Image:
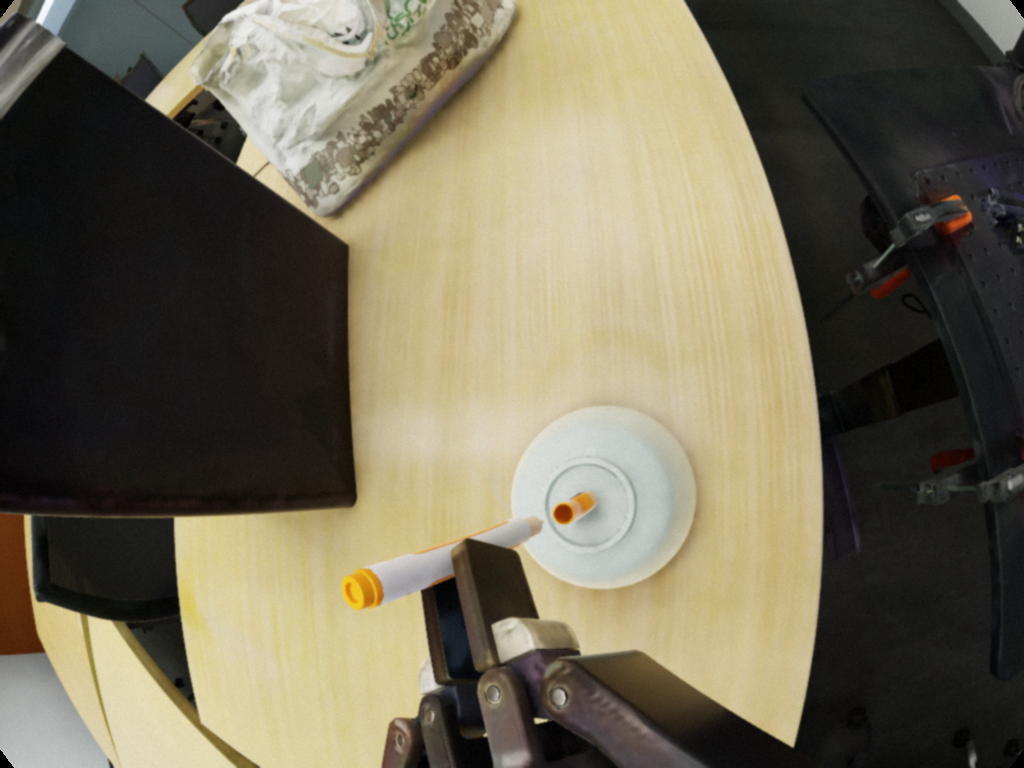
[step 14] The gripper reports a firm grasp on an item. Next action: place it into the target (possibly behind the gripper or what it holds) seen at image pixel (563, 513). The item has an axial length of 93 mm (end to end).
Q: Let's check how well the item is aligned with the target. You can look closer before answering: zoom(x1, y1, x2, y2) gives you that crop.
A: zoom(490, 470, 600, 580)
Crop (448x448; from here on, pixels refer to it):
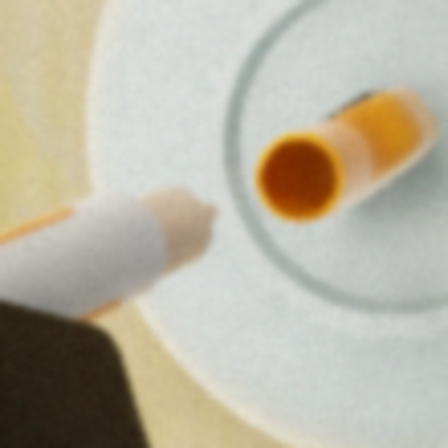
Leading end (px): (212, 210)
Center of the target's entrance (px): (299, 177)
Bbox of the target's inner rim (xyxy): [261, 139, 337, 216]
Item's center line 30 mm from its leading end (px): (44, 284)
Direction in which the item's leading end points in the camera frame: [0.53, 0.06, 0.85]
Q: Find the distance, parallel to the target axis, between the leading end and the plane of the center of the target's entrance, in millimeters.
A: Unclear when looking along the axis: about 20 to 41 mm. A side view would settle it.
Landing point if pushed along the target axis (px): (280, 183)
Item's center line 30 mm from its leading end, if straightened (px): (110, 249)
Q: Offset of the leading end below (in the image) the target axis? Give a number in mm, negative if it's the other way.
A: 0.7
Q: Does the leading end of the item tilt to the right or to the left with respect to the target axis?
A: Right
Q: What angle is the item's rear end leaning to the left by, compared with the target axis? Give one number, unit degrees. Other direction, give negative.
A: 12
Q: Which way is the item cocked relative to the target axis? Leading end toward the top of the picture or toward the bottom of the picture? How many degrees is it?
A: Up, 7°
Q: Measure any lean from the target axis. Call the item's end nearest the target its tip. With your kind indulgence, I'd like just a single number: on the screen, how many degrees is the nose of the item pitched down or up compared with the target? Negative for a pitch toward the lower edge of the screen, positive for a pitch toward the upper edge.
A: +7°
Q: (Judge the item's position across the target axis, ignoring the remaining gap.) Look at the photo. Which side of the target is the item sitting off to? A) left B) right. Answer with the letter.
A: A
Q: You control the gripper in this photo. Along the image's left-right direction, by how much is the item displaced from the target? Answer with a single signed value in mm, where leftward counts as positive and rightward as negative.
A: +2.1 mm
